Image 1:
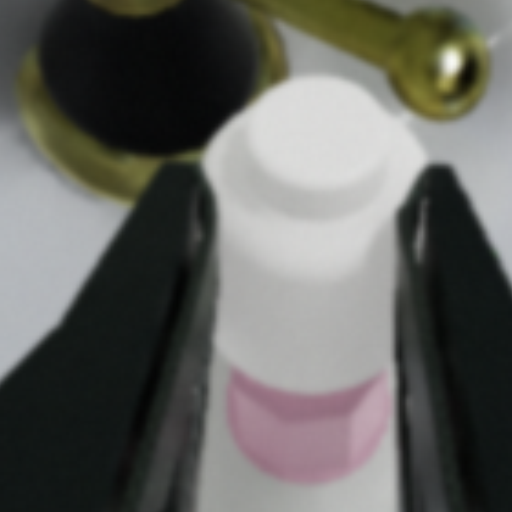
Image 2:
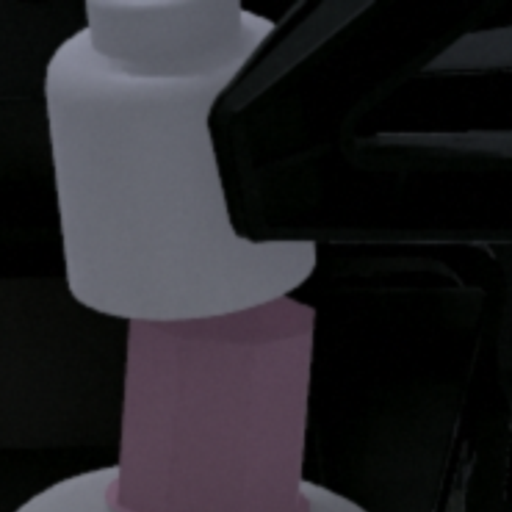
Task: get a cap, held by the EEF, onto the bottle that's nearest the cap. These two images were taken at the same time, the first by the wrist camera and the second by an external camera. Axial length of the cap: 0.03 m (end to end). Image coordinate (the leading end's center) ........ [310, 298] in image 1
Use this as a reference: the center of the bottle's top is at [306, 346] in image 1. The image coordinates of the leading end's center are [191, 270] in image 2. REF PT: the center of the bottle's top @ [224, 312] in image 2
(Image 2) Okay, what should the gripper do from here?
Tilt the cap's upper end 10° right and 5° farther from the camera, pivoting on its leading end. Shift the cap 3.4 mm right and 1.6 mm farther from the camera. Then push it straight on.
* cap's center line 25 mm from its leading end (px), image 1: [316, 156]
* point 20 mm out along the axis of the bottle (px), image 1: [304, 273]
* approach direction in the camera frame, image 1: [0.02, 0.49, 0.87]
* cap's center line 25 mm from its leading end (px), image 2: [165, 23]
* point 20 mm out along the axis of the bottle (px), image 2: [240, 112]
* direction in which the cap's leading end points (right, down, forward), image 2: [0.11, 0.90, 0.42]
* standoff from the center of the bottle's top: 4.6 mm
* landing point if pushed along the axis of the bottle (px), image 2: [188, 315]
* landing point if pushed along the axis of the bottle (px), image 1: [310, 314]
